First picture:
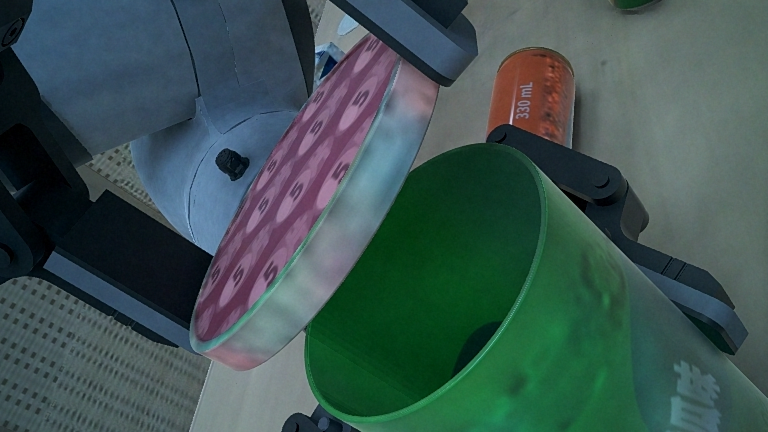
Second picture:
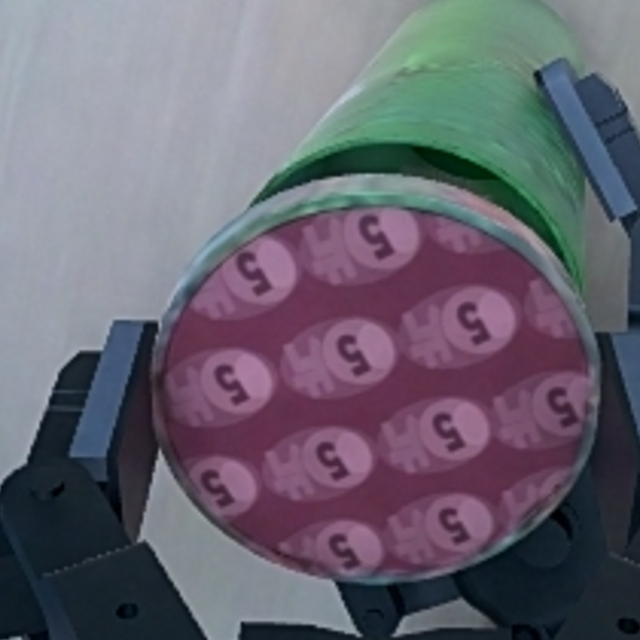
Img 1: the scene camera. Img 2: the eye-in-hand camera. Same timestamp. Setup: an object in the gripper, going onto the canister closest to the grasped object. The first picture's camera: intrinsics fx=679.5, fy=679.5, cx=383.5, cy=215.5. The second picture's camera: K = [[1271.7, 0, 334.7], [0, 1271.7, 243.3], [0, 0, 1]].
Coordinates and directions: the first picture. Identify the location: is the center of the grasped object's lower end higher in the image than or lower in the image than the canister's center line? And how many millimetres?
higher, 0.4 mm
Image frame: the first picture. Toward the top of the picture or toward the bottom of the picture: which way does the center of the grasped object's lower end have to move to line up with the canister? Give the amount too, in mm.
down, 0.4 mm
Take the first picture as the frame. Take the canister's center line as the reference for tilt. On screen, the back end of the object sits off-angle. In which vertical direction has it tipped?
Down
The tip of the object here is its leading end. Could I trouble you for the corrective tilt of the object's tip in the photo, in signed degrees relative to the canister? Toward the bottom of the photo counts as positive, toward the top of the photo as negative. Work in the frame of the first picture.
+6°
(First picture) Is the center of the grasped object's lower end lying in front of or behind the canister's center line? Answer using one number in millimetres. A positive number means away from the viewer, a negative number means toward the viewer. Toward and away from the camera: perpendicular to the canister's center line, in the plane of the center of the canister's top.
0.8
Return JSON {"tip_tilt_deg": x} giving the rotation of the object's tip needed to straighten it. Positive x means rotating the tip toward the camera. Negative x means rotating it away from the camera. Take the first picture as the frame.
{"tip_tilt_deg": -10}
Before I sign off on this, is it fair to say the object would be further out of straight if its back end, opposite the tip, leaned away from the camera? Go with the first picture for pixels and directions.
Yes
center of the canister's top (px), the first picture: x=410, y=269
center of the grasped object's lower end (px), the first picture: x=323, y=200
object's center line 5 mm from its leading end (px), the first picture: x=301, y=186
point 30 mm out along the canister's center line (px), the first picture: x=304, y=187
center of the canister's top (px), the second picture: x=396, y=316
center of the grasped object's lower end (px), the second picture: x=374, y=377
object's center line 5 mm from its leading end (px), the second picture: x=374, y=393
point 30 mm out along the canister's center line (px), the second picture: x=368, y=385
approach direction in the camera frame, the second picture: [0.19, -0.31, 0.93]
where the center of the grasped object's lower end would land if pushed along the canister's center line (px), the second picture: x=396, y=321
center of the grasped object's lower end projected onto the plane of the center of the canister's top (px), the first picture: x=409, y=266
